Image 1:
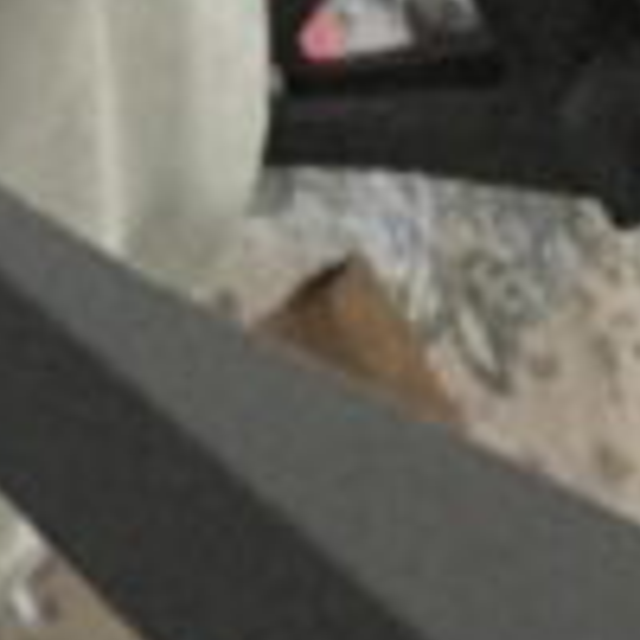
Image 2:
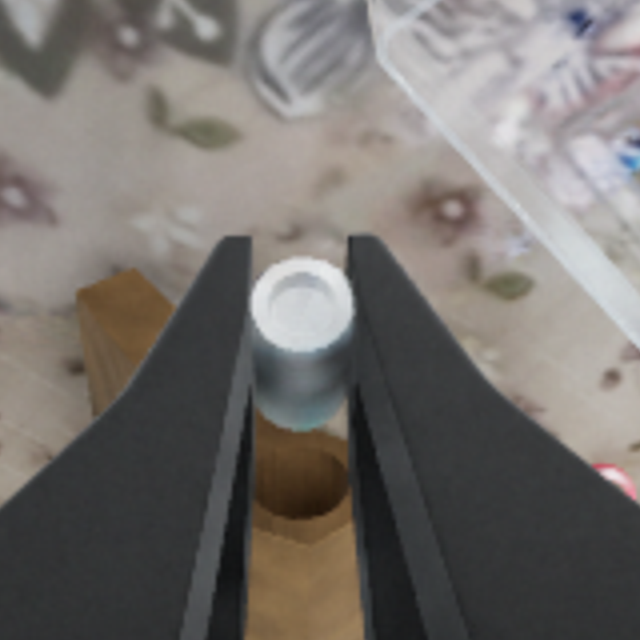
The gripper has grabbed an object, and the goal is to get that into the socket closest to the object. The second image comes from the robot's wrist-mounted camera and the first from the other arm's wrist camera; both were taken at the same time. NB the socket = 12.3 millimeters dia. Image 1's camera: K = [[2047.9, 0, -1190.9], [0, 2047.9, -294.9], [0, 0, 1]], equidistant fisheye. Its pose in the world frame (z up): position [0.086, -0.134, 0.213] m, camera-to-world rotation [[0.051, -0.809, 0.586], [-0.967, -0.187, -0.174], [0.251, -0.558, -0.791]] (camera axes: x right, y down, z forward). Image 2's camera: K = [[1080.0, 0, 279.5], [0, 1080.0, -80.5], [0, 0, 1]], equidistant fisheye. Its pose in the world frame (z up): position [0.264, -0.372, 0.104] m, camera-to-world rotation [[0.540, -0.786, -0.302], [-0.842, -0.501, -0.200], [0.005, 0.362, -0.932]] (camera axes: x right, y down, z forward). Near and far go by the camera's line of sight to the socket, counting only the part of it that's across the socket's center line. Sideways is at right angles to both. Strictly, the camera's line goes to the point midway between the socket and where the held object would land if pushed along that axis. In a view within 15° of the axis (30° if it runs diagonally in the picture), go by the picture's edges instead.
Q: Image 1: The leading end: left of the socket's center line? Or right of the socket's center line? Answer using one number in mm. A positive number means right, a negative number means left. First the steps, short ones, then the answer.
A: Leading end at (265, 205), socket at (317, 285)
Gap along the axis ≈ 16.8 mm
Pushed straight in, it lands at (315, 287)
Its miss has a component of 2.5 px left
Scale that way ≈ 5.99 px/mm
Offset = 2.5 / 5.99 = 0.4 mm
Final answer: -0.4
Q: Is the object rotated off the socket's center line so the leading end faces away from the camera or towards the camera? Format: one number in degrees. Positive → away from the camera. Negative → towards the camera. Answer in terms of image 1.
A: 17
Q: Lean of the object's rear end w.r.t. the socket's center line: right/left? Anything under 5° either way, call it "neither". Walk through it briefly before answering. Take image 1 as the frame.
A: Leading end at (265, 205)
10 mm back along its center line: (258, 150)
If it were straight, that would be at (235, 156)
The difference has a component of 22.9 px right
At about 6.01 px/mm, that's 22.9 / 6.01 = 3.8 mm
Its rear end leans asin(3.8 / 10) = 22° that way, so its leading end points left
Final answer: right
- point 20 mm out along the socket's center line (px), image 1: (258, 188)
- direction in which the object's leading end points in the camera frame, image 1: [0.31, 0.95, 0.02]
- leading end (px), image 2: (299, 389)
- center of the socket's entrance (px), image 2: (299, 481)
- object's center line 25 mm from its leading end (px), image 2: (301, 316)
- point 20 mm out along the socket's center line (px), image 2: (302, 372)
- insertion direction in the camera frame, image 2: [0.00, 0.93, 0.36]
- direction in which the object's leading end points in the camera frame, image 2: [0.01, 0.66, 0.75]
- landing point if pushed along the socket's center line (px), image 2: (296, 479)
